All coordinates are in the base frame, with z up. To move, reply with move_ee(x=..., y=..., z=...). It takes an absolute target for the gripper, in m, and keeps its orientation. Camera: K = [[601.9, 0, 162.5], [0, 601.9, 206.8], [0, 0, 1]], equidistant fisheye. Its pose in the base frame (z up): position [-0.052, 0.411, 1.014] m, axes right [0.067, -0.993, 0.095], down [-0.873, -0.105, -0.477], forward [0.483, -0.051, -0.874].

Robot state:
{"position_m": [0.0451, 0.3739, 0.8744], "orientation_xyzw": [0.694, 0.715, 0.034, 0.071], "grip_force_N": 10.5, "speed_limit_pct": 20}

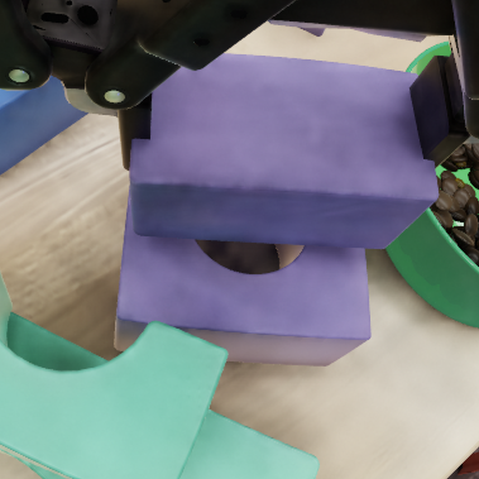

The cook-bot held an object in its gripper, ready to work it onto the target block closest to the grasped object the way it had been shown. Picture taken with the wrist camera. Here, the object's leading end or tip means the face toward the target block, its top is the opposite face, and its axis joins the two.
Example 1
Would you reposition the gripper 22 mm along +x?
move_ee(x=0.0671, y=0.3739, z=0.8744)
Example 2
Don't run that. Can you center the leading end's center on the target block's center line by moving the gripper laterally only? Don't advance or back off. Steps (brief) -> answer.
Now at [0.0451, 0.3739, 0.8744]
Move by [-0.0056, 0.0021, 0.0000]
x: 0.0451 - 0.0056 = 0.0395
y: 0.3739 + 0.0021 = 0.3760
z: 0.8744 + 0.0000 = 0.8744
Final answer: move_ee(x=0.0395, y=0.3760, z=0.8744)
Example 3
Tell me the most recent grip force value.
10.5 N
